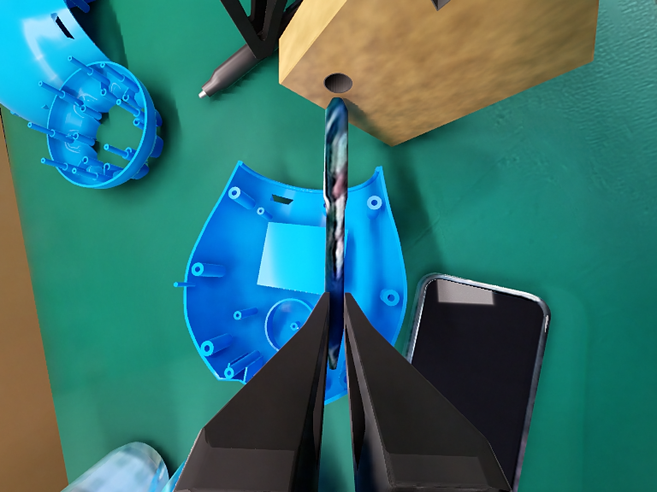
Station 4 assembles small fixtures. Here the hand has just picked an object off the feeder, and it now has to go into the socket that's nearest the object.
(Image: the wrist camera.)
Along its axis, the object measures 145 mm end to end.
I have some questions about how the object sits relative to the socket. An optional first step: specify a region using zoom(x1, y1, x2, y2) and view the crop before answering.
zoom(270, 30, 410, 170)
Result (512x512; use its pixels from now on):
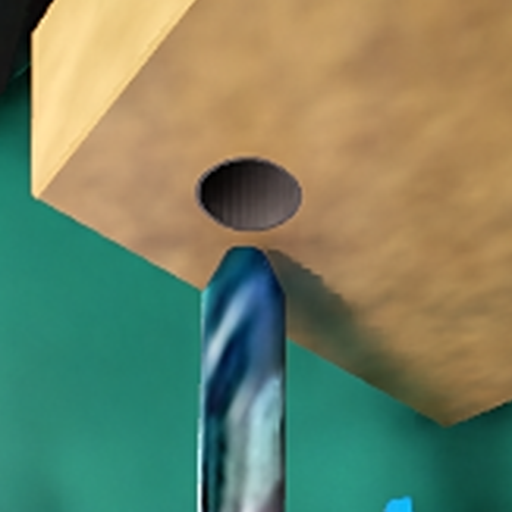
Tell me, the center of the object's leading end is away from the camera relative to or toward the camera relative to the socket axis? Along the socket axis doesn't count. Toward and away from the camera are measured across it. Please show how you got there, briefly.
Leading end at (245, 255), socket at (248, 196)
Gap along the axis ≈ 1.9 mm
Pushed straight in, it lands at (245, 242)
Its miss has a component of 46.0 px away from the camera
Scale that way ≈ 5.49 px/mm
Offset = 46.0 / 5.49 = 8.4 mm
=> away
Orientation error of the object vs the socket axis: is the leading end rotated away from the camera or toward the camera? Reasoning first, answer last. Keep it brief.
Leading end at (245, 255)
30 mm back along its center line: (242, 467)
If it were straight, that would be at (246, 462)
The difference has a component of 5.5 px away from the camera
At about 3.07 px/mm, that's 5.5 / 3.07 = 1.8 mm
Its rear end leans asin(1.8 / 30) = 3° that way, so its leading end points toward the camera
=> toward
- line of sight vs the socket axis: 51°
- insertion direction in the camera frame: [0.00, -1.00, 0.02]
